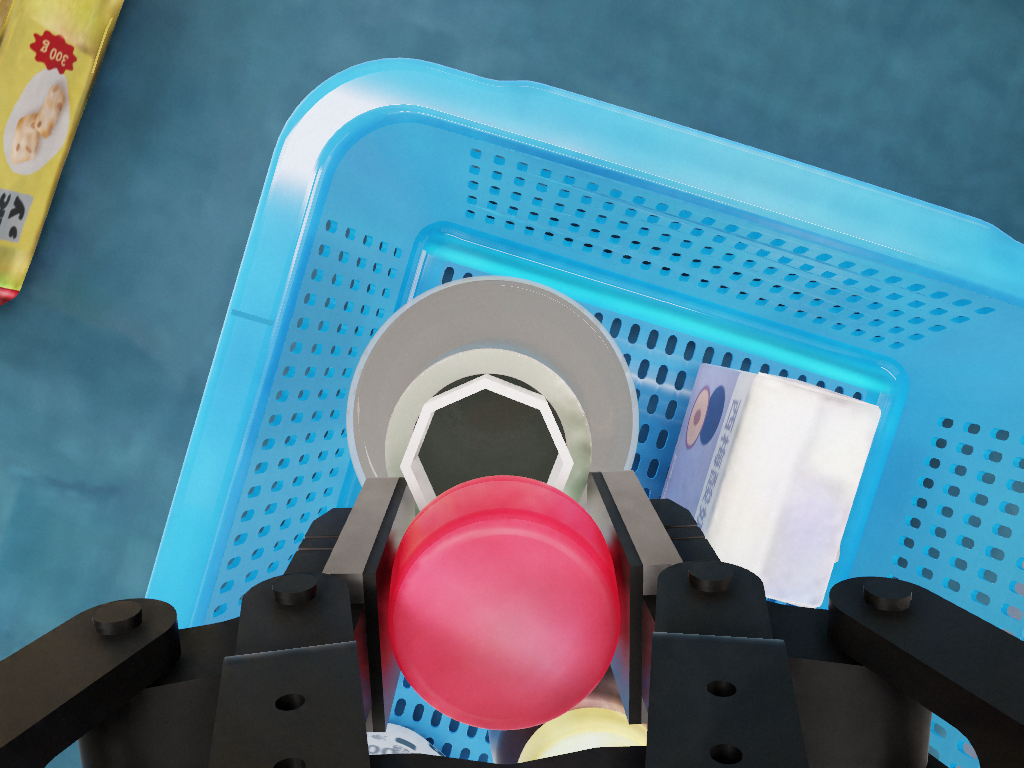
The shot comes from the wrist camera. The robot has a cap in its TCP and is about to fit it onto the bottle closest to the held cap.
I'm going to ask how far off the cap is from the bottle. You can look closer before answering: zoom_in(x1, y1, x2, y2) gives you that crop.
zoom_in(220, 218, 770, 768)
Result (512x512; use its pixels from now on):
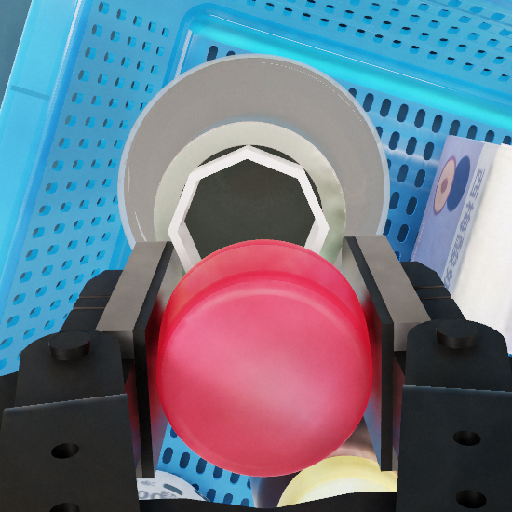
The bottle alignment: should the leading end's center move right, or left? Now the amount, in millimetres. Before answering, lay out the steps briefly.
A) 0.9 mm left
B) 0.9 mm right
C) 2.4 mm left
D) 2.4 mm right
Leading end at [263, 338], bottle at [248, 229]
Gap along the axis ≈ 7.8 mm
Pushed straight on, it lands at [263, 325]
Its miss has a component of 15.5 px right
Scale that way ≈ 6.35 px/mm
Offset = 15.5 / 6.35 = 2.4 mm
Answer: C
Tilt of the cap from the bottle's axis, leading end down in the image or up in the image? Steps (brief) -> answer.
Leading end at [263, 338]
10 mm back along its center line: [264, 364]
If it were straight, that would be at [263, 357]
The difference has a component of 7.5 px down in the image
At about 7.08 px/mm, that's 7.5 / 7.08 = 1.1 mm
Its back end leans asin(1.1 / 10) = 6° that way, so its leading end points up in the image
Answer: Up
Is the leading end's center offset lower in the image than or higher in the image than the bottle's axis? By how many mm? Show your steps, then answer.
Leading end at [263, 338], bottle at [248, 229]
Gap along the axis ≈ 7.8 mm
Pushed straight on, it lands at [263, 325]
Its miss has a component of 95.7 px down in the image
Scale that way ≈ 6.28 px/mm
Offset = 95.7 / 6.28 = 15.2 mm
Answer: Lower, 15.2 mm
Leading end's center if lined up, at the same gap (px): [247, 237]
